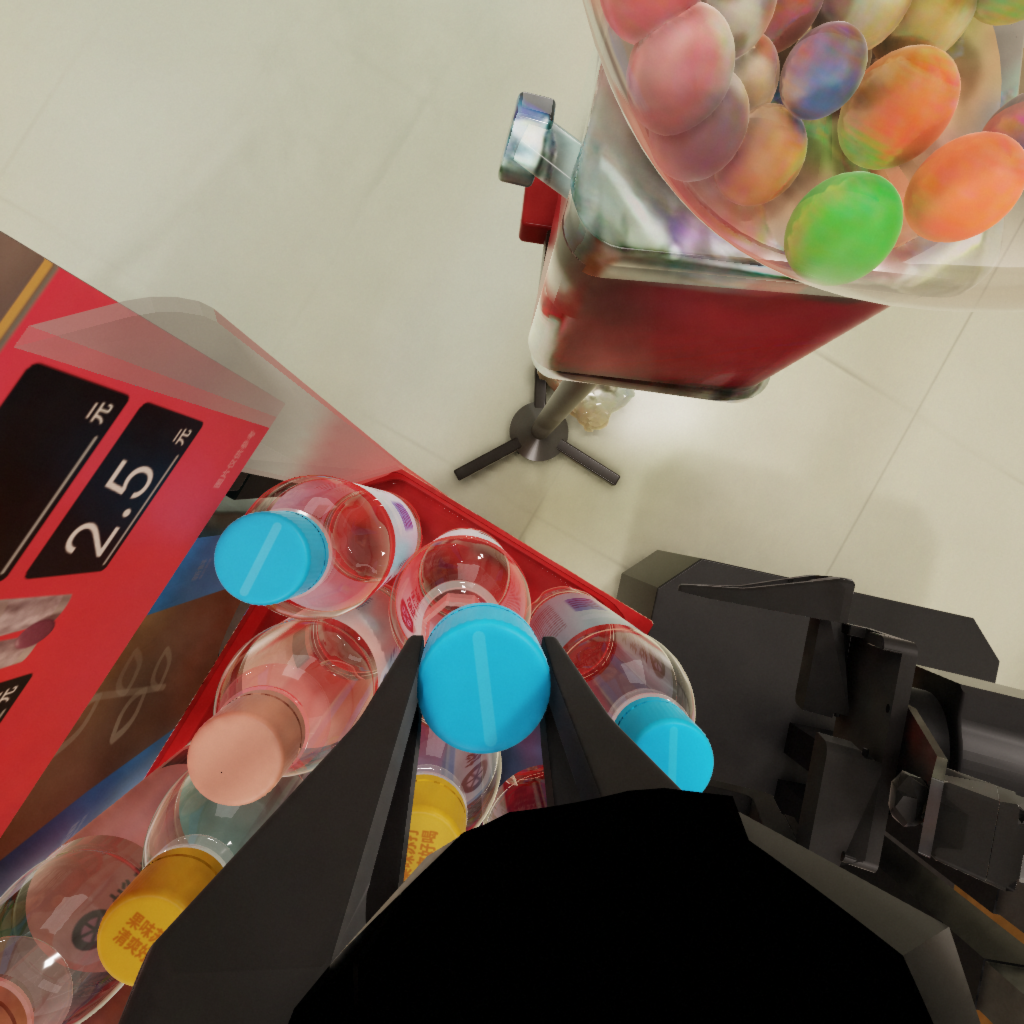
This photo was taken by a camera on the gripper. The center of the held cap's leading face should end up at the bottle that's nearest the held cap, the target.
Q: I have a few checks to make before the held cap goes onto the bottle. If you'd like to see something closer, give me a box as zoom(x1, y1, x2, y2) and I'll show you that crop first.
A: zoom(370, 530, 570, 730)
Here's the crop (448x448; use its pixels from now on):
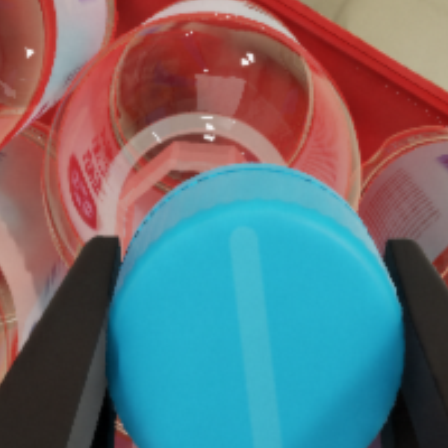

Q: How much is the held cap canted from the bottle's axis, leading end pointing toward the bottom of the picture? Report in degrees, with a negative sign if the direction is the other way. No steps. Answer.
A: 0

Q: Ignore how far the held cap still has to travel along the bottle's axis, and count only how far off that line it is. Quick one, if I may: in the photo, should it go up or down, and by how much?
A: Down, 2.3 mm

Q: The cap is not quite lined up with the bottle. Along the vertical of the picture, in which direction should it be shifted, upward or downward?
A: Downward
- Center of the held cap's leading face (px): (251, 295)
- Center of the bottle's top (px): (194, 241)
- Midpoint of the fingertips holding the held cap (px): (252, 274)
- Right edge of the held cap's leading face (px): (383, 292)
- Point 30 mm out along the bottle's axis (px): (187, 301)
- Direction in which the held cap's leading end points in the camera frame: [-0.08, 0.01, 1.00]

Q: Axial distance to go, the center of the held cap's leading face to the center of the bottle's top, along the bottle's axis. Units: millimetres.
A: Unclear from nearly end-on: about 28 to 46 mm. A side view would settle it.
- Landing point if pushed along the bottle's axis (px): (246, 224)
